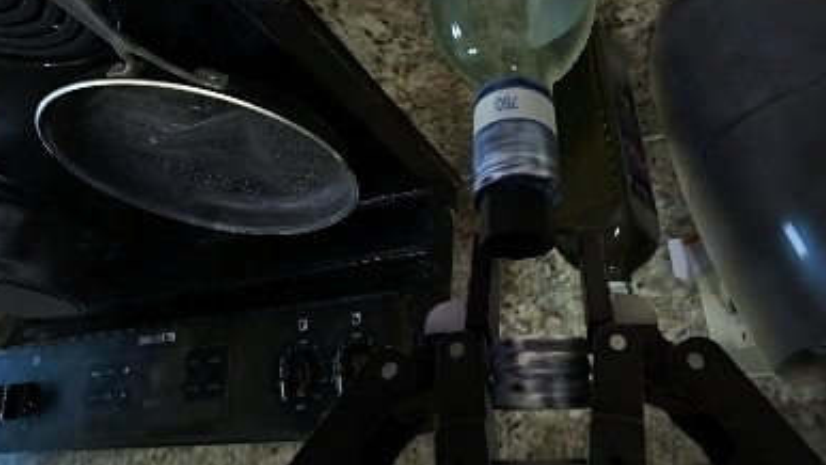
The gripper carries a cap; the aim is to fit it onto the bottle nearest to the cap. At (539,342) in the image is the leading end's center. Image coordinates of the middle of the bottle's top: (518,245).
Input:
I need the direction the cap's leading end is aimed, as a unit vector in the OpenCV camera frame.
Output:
[-0.02, -0.89, 0.45]
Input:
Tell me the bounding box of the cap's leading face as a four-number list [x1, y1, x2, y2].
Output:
[490, 333, 588, 349]
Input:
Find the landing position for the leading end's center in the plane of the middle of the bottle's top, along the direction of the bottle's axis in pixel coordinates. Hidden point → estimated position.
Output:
(535,257)
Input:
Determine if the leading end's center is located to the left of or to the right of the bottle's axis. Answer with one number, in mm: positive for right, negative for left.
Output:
+5
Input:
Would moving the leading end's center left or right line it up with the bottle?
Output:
left
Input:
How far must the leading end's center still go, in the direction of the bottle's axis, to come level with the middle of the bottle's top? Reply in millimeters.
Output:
27 mm
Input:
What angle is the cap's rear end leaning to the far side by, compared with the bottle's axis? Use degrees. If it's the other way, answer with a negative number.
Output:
+4
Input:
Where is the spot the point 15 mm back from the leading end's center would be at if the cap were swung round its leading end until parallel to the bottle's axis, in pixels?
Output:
(542,396)
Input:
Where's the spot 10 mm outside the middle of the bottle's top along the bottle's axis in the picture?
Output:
(519,276)
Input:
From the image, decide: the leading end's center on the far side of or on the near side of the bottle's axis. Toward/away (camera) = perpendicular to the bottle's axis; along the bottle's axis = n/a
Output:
far side
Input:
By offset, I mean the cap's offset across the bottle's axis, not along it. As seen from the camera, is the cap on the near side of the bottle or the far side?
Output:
far
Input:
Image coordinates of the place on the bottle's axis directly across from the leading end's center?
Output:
(520,334)
